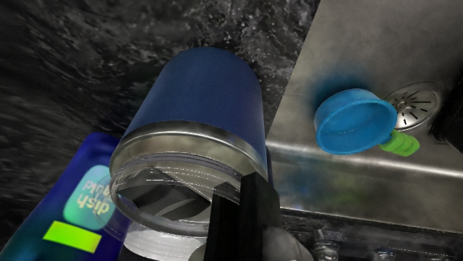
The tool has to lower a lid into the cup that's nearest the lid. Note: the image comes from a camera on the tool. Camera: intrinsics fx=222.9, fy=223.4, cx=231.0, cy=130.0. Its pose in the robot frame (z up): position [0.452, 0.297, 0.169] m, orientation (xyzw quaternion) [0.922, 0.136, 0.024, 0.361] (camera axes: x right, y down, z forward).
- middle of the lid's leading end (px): (187, 196)
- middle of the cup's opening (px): (189, 189)
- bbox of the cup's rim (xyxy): [114, 137, 262, 222]
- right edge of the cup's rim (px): (259, 201)
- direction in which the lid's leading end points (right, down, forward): [0.05, -0.67, 0.74]
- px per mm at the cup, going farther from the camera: 1.0
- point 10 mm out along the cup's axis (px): (186, 205)
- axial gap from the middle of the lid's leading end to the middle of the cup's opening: 2.8 mm
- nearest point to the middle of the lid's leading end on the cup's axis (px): (188, 193)
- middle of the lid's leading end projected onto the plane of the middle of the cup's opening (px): (188, 192)
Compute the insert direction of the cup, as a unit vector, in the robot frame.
[0.00, 0.00, -1.00]
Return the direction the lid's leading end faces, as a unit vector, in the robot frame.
[0.00, -0.01, -1.00]
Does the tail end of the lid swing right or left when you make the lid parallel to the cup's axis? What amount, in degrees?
0.2° left
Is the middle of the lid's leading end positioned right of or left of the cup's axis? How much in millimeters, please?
0.2 mm left
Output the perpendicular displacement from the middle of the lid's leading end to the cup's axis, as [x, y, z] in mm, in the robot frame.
[0.1, 3.6, 0.0]
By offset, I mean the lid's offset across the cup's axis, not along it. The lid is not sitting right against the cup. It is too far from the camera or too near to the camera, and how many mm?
Too far from the camera, by 3.6 mm.
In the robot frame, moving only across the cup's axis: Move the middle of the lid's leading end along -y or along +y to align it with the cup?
+y
